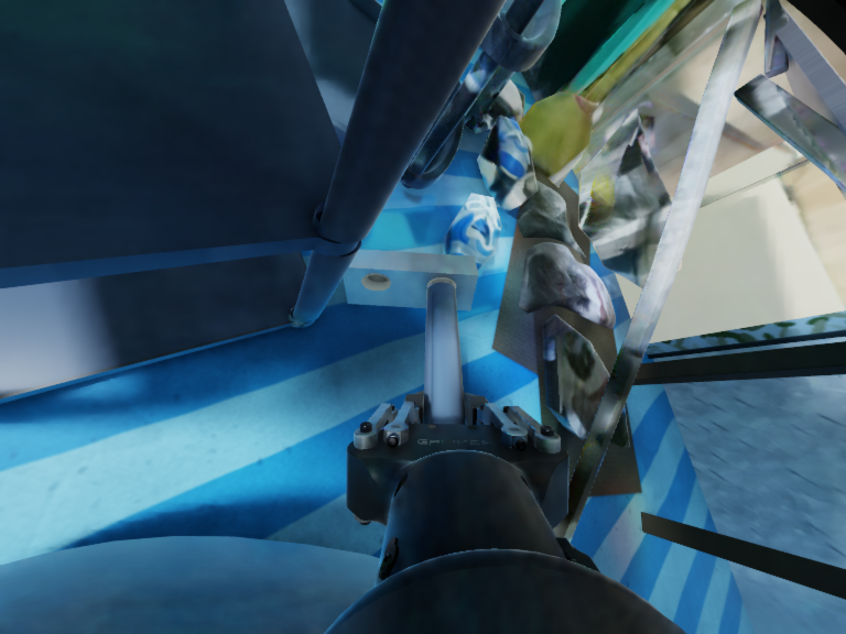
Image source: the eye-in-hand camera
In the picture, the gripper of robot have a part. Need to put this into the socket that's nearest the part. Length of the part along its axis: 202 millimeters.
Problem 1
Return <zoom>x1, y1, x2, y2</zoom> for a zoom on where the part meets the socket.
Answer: <zoom>370, 240, 510, 380</zoom>
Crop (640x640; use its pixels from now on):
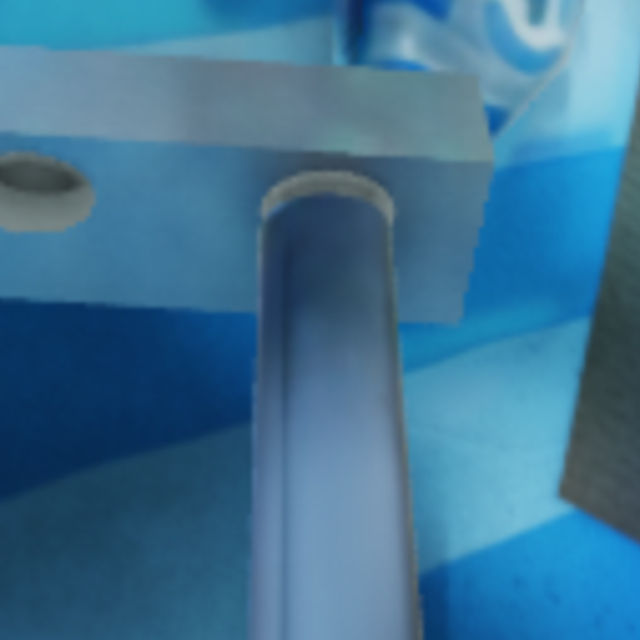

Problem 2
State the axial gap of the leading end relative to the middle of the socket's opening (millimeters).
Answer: 8.2

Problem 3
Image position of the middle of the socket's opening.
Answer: (327, 212)

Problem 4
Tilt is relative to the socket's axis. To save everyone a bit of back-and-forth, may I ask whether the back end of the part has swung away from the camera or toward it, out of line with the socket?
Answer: Away

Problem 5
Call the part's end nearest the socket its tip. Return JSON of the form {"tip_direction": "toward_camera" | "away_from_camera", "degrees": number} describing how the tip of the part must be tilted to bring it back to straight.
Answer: {"tip_direction": "away_from_camera", "degrees": 4}

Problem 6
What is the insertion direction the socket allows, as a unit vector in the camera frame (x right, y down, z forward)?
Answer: [0.04, -0.66, 0.75]

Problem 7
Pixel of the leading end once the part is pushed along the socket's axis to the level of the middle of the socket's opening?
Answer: (324, 211)

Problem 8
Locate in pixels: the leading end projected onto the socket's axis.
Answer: (327, 231)

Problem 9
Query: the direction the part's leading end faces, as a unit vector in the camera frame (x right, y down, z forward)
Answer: [0.03, -0.72, 0.70]
